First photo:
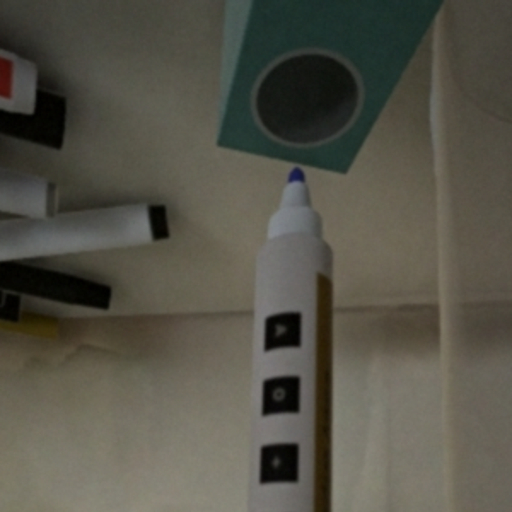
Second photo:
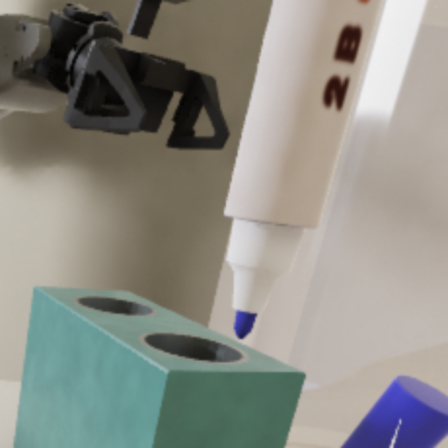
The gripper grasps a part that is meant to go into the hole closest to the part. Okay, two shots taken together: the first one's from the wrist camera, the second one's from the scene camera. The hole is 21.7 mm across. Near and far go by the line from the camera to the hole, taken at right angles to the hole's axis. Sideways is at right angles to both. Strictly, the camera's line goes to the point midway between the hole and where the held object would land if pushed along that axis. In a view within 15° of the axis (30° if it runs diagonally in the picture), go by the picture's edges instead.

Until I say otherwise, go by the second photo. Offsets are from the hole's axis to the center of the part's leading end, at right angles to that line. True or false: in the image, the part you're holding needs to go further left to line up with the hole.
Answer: True
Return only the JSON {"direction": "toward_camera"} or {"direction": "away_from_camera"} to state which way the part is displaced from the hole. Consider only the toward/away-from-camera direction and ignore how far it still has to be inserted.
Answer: {"direction": "toward_camera"}
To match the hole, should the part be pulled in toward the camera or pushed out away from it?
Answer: Pushed out
